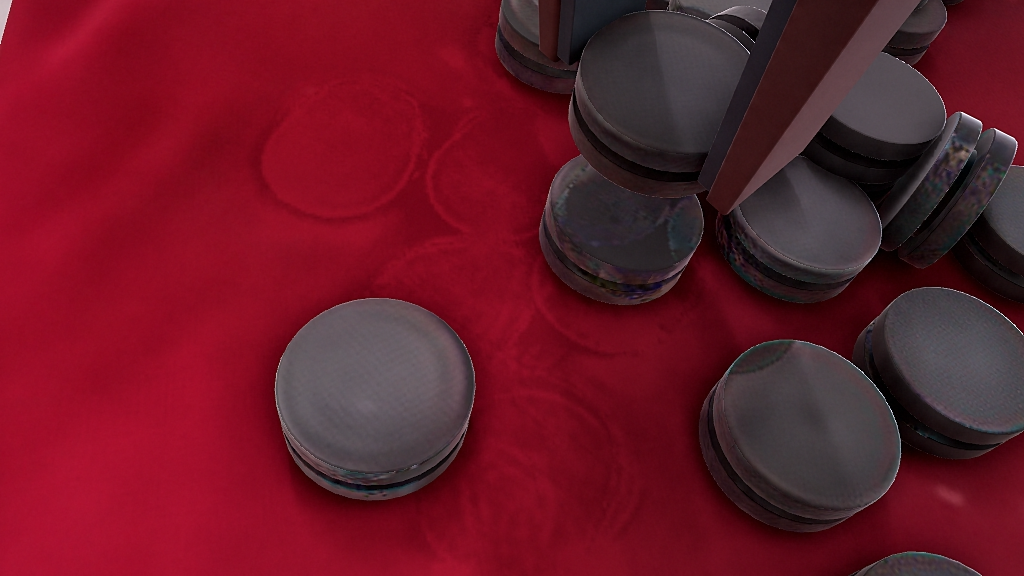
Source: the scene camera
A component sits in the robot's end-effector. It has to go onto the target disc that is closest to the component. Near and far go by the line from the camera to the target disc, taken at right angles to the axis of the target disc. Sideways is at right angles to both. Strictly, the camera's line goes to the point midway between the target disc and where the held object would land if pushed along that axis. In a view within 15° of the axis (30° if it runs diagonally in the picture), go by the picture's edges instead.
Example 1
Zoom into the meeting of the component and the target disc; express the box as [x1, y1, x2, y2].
[490, 20, 790, 320]
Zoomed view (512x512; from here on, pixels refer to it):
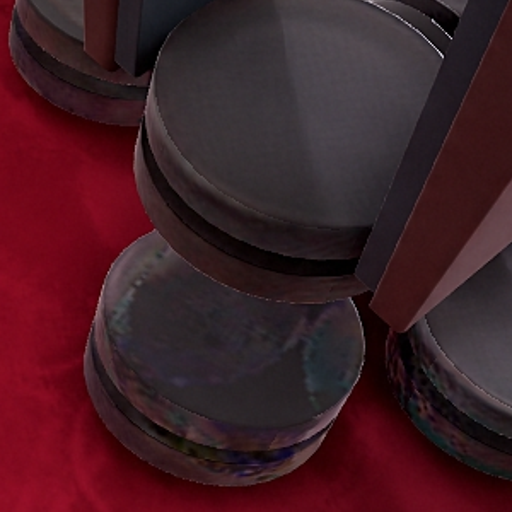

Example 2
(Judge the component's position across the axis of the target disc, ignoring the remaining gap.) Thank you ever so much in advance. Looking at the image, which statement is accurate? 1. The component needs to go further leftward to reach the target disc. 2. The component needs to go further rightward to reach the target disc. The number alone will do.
2

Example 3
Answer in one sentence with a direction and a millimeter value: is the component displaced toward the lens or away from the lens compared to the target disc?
It is displaced 2.4 mm away from the lens.

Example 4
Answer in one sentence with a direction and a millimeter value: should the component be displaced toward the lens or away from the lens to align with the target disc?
It should be displaced 2.4 mm toward the lens.

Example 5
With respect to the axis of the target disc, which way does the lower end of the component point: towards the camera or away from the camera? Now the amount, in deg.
8° away

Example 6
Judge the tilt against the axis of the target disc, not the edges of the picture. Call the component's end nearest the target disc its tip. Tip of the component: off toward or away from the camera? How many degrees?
Away, 8°

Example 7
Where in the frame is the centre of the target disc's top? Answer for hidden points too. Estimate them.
(234, 316)

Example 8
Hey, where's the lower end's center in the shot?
(281, 180)

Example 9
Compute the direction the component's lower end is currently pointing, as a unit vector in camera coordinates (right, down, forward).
[-0.09, 0.46, 0.88]

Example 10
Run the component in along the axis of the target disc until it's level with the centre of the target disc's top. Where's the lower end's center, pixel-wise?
(231, 300)
